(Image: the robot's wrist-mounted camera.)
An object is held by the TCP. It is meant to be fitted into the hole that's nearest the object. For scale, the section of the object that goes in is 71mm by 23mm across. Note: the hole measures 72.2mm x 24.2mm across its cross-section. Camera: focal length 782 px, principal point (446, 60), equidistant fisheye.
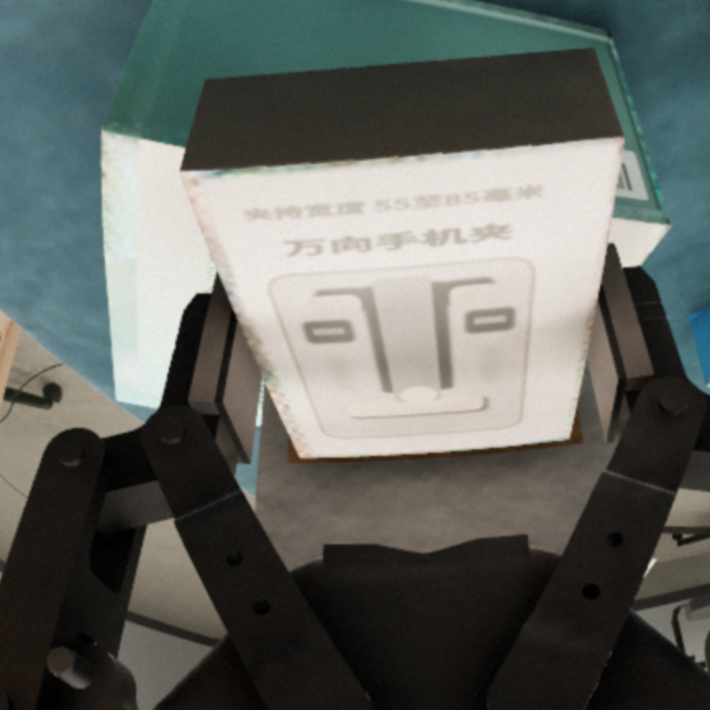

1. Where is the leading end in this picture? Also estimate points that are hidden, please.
(431, 414)
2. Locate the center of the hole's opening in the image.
(432, 414)
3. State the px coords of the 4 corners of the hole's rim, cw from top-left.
(307, 383), (554, 365), (566, 440), (303, 458)
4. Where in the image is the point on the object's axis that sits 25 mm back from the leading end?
(423, 370)
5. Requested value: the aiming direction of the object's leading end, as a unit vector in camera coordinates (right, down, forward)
[0.06, 0.78, 0.62]
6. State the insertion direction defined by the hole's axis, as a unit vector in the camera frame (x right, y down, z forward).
[0.07, 0.77, 0.63]
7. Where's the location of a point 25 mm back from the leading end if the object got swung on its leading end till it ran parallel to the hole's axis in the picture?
(423, 372)
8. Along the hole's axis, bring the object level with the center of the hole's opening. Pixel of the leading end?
(434, 429)
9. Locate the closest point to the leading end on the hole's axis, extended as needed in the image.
(428, 398)
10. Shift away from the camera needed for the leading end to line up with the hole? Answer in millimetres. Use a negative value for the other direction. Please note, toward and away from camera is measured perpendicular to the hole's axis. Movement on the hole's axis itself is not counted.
+5.0
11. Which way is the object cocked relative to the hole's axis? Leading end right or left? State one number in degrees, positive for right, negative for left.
0
